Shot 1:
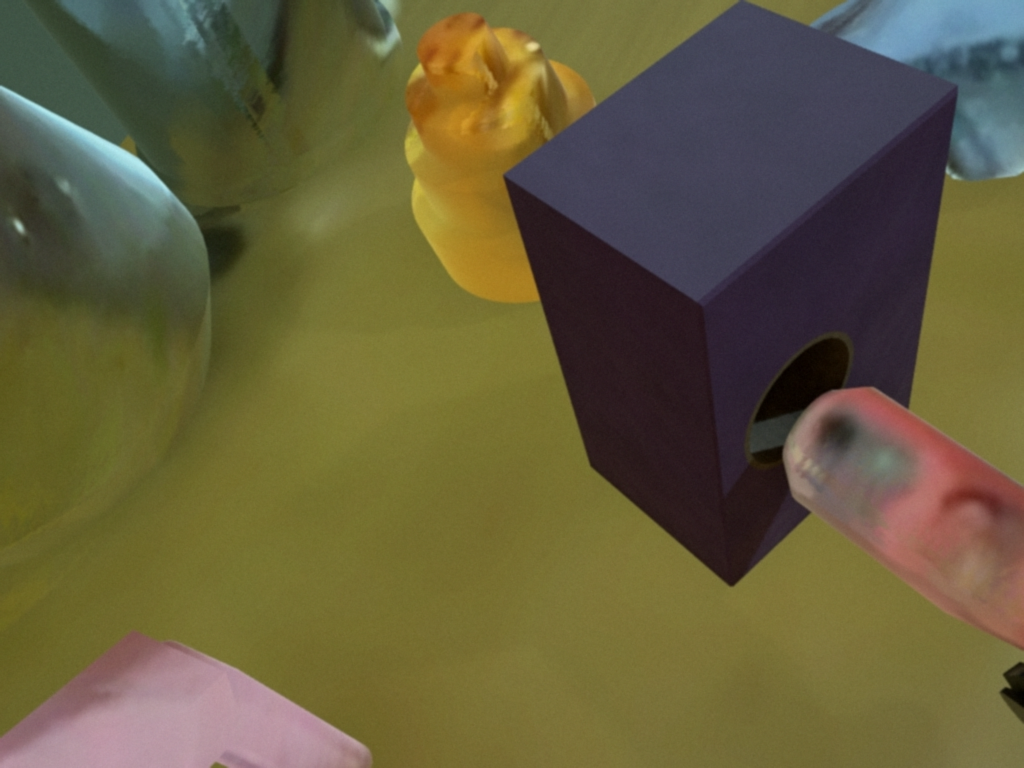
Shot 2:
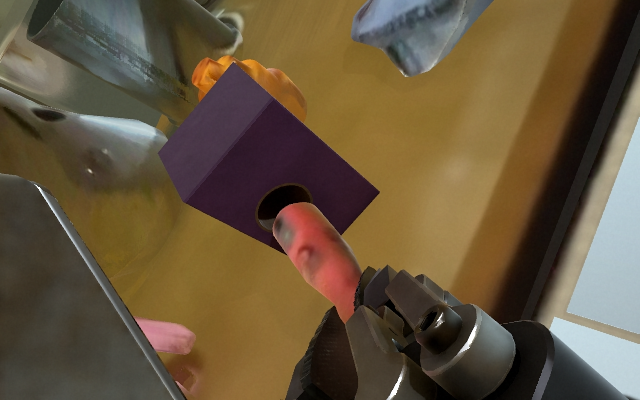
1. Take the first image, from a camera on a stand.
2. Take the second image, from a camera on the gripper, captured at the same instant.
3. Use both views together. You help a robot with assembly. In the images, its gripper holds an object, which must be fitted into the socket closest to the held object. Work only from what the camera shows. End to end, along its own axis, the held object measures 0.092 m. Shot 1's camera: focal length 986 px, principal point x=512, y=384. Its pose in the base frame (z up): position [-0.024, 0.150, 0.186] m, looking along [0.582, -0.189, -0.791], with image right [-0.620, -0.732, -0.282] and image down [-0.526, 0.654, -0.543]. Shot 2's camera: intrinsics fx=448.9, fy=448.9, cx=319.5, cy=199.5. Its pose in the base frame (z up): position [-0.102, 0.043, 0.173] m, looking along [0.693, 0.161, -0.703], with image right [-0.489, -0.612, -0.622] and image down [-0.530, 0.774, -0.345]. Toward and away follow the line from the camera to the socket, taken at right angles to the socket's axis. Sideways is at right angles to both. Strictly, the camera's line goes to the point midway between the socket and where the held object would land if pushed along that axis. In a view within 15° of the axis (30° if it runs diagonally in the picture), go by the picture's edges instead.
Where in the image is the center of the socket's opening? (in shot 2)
x=285, y=208

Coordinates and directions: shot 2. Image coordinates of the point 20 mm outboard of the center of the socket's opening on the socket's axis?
x=306, y=235

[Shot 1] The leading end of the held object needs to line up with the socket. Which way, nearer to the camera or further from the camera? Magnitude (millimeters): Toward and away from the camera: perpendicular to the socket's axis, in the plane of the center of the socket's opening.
Nearer, 3 mm

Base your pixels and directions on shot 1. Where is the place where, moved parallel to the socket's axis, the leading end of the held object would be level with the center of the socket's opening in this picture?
x=797, y=417

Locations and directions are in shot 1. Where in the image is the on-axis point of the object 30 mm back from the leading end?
x=973, y=544

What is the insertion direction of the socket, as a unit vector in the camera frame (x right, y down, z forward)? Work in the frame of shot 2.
[-0.49, -0.53, 0.69]

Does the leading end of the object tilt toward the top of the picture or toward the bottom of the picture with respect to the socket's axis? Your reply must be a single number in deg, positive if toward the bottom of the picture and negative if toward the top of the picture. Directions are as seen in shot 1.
-1.2

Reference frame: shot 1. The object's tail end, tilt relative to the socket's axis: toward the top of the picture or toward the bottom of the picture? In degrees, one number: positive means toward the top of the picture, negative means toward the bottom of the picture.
-1.2

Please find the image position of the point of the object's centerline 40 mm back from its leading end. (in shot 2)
x=338, y=278

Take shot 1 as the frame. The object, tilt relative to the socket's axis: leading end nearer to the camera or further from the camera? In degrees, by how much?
Further, 0.4°

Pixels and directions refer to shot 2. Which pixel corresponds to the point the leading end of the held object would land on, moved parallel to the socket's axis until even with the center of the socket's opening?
x=289, y=213

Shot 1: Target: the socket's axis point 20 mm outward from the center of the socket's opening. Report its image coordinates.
x=905, y=472

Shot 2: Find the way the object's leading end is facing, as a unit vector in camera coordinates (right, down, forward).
[-0.48, -0.55, 0.69]

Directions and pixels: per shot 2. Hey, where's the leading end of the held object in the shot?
x=292, y=217

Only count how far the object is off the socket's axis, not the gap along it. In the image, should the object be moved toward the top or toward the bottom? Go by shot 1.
Top

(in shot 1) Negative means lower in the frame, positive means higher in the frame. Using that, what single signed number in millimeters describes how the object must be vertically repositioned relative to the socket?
+2 mm

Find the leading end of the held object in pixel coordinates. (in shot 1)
x=812, y=428

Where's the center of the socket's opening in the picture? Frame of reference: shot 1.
x=800, y=401
